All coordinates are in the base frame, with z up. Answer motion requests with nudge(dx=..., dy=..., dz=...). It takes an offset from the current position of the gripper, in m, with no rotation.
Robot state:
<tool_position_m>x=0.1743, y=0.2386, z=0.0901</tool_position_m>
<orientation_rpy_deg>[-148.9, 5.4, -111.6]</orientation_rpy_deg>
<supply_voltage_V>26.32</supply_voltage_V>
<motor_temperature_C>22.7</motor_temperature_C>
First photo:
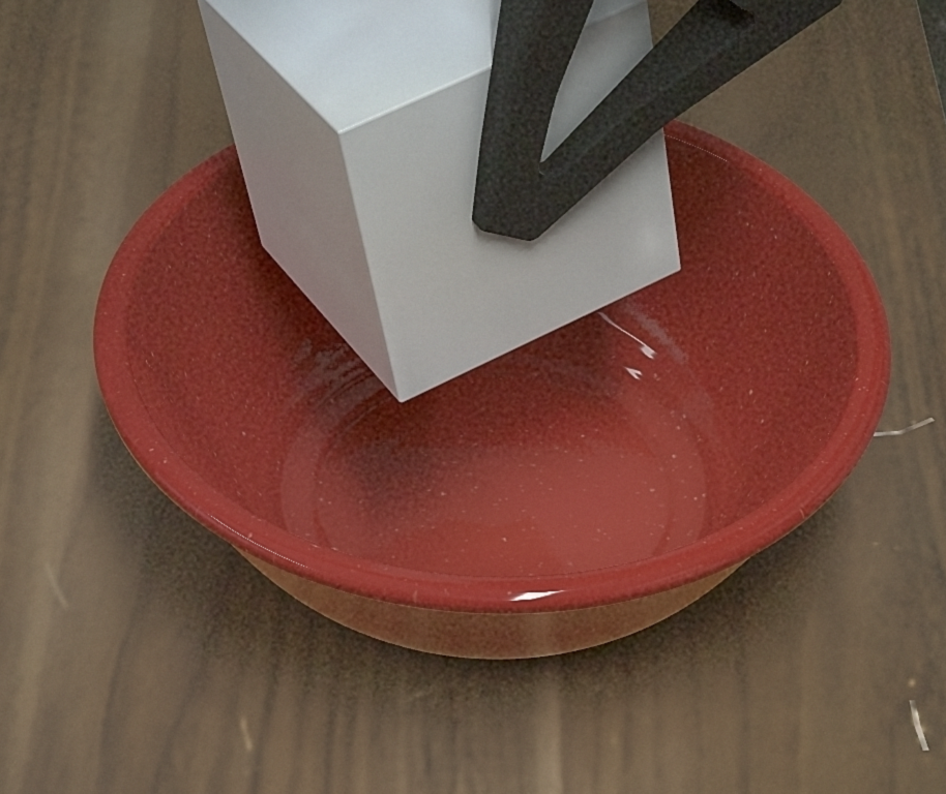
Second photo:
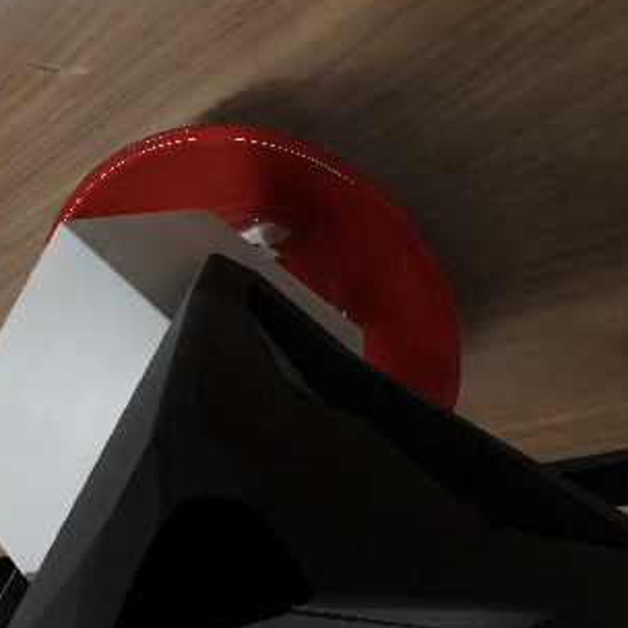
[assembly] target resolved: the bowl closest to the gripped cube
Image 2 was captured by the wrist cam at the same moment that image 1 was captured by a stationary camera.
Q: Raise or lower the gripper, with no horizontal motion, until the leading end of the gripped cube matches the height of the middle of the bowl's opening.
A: nudge(dx=0.0000, dy=0.0000, dz=-0.0069)
